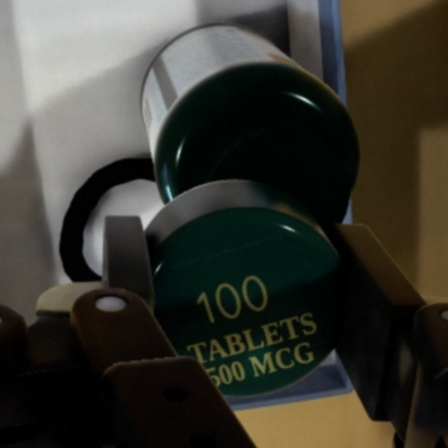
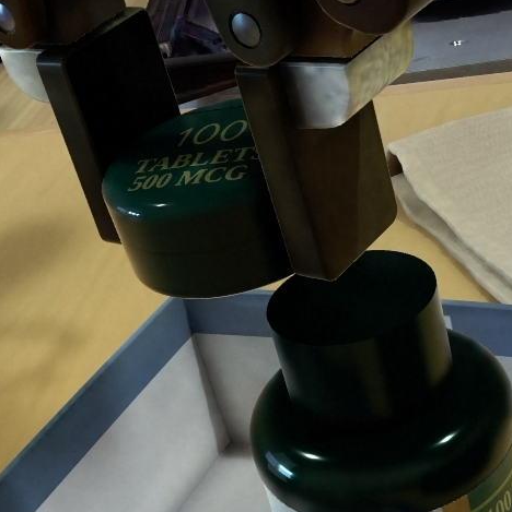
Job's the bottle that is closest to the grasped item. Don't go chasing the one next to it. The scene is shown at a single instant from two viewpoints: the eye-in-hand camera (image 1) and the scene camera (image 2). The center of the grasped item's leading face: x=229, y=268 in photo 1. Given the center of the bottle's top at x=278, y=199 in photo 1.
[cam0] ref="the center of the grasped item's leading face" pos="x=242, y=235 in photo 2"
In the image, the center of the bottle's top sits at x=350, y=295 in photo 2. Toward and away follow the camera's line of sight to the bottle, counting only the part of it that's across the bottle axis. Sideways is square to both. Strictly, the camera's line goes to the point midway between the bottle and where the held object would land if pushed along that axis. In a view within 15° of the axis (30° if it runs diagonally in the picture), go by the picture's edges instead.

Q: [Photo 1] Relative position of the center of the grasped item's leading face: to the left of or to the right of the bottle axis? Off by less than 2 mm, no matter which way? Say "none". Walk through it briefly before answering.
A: Leading end at x=229, y=268, bottle at x=278, y=199
Gap along the axis ≈ 16.4 mm
Pushed straight on, it lands at x=218, y=238
Its miss has a component of 70.7 px to the left
Scale that way ≈ 4.57 px/mm
Offset = 70.7 / 4.57 = 15.5 mm
=> left

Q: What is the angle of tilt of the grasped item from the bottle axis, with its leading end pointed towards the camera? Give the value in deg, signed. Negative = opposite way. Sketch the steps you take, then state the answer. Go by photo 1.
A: Leading end at x=229, y=268
10 mm back along its center line: x=236, y=291
If it were straight, that would be at x=237, y=290
The difference has a component of 0.9 px further from the camera
At about 4.68 px/mm, that's 0.9 / 4.68 = 0.2 mm
Its back end leans asin(0.2 / 10) = 1° that way, so its leading end points nearer to the camera
=> 1

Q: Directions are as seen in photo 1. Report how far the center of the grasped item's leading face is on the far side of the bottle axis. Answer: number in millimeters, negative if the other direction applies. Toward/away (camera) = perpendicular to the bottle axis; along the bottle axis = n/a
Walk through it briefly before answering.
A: Photo 1: leading end at x=229, y=268, bottle at x=278, y=199
Photo 2: leading end at x=242, y=235, bottle at x=350, y=295
Let g be the gap along the axis, d the offset away from photo 1's camera, and s the offset to the right in photo 1
s ≈ -15.4 mm
In photo 1 it looks 7.4 mm out along the axis: 0.39 g + 0.92 d + 0.1 s = 7.4
In photo 2 it looks 14.5 mm out along the axis: 0.86 g - 0.5 d - 0.11 s = 14.5
Solving: g = 16.5 mm, d = 2.7 mm
=> 2.7

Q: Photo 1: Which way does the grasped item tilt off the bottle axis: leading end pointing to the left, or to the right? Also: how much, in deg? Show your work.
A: Leading end at x=229, y=268
10 mm back along its center line: x=236, y=291
If it were straight, that would be at x=237, y=290
The difference has a component of 1.1 px to the left
At about 5.19 px/mm, that's 1.1 / 5.19 = 0.2 mm
Its back end leans asin(0.2 / 10) = 1° that way, so its leading end points to the right
=> right, 1 degree
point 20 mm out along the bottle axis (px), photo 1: x=298, y=232
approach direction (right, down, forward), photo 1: [0.04, -0.31, 0.95]
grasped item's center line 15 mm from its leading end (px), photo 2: x=217, y=160
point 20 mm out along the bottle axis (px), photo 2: x=326, y=197
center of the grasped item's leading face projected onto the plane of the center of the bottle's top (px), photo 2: x=264, y=314
